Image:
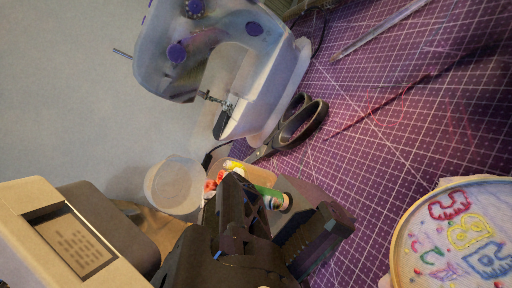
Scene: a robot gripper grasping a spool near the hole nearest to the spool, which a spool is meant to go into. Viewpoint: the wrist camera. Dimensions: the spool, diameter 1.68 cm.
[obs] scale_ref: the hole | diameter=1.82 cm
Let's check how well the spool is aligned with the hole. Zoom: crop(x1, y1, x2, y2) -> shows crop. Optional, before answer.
crop(220, 150, 320, 250)
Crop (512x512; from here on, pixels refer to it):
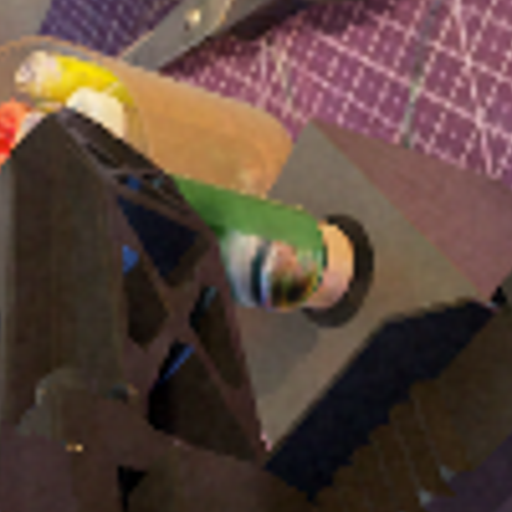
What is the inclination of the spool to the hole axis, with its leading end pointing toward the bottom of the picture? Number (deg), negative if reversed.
0
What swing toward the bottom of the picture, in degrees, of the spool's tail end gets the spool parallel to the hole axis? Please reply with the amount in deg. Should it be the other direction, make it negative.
0
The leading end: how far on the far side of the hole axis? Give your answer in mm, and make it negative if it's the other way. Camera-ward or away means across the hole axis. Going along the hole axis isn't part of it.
2
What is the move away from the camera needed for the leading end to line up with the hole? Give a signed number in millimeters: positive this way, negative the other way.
-2
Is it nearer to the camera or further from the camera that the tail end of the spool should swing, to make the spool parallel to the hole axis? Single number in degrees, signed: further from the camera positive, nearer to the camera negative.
0
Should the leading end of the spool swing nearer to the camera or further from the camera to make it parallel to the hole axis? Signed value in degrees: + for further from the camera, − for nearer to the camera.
0
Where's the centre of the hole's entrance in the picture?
[333, 270]
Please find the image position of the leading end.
[324, 266]
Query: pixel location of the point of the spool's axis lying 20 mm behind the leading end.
[226, 244]
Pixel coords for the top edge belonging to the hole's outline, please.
[344, 214]
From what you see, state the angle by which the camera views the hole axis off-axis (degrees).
48 deg
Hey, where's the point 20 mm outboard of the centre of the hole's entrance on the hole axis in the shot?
[236, 247]
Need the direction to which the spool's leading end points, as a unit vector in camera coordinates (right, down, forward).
[0.81, 0.30, 0.51]
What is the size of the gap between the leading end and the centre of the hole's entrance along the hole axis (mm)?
0 mm
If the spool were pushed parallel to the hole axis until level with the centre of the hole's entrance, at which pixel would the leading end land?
[326, 267]
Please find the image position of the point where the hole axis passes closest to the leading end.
[331, 270]
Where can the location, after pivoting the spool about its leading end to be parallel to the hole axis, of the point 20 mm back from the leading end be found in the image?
[227, 243]
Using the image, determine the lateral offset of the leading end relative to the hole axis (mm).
2 mm
